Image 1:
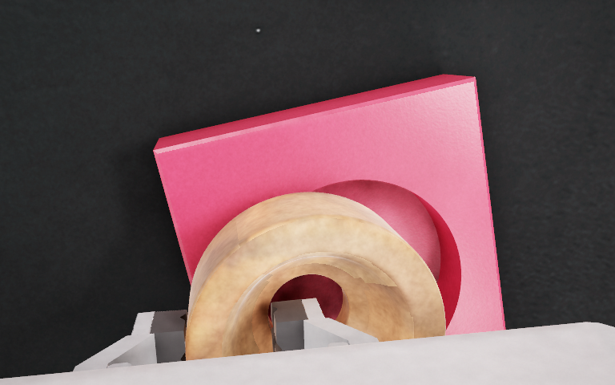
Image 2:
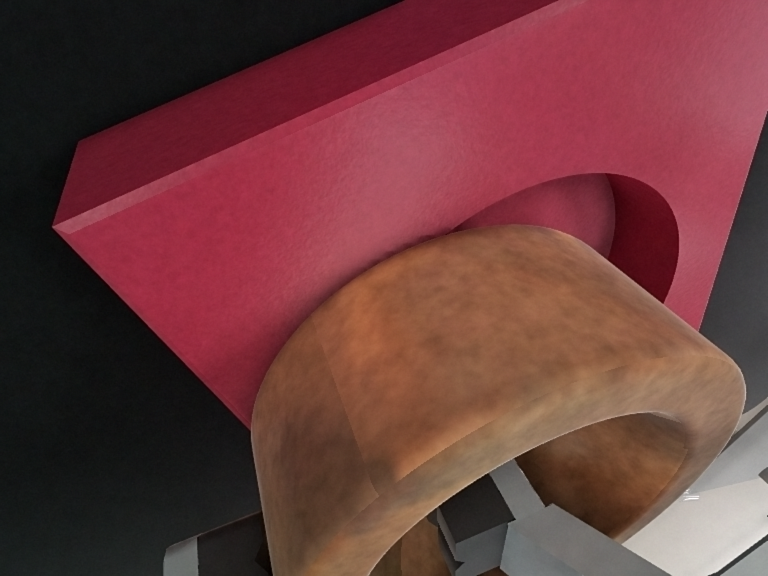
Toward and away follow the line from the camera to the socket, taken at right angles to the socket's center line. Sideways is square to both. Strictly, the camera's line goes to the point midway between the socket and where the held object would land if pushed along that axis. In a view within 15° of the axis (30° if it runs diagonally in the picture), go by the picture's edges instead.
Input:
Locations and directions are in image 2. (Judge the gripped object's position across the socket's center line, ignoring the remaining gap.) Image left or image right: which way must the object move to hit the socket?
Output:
Image right
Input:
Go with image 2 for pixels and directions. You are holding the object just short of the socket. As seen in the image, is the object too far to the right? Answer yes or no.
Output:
No
